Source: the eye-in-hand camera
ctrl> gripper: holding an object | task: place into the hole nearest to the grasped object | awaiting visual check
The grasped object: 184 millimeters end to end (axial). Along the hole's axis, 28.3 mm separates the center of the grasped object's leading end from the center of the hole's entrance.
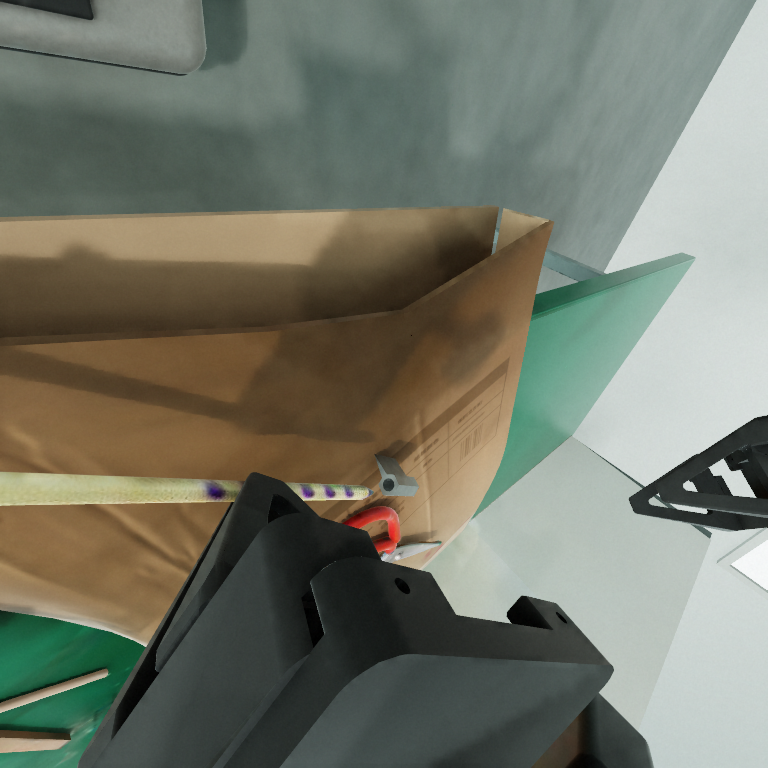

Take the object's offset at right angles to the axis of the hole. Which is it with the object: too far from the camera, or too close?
Too close to the camera, 5 mm.
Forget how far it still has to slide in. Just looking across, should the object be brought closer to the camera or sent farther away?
farther away
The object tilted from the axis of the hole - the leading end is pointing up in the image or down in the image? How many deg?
1° up
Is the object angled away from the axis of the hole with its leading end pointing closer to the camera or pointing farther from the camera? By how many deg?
3° closer
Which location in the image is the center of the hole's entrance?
(388, 484)
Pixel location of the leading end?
(372, 492)
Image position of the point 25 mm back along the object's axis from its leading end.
(346, 492)
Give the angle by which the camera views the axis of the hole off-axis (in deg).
27
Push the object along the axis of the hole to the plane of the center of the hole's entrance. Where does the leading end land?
(394, 493)
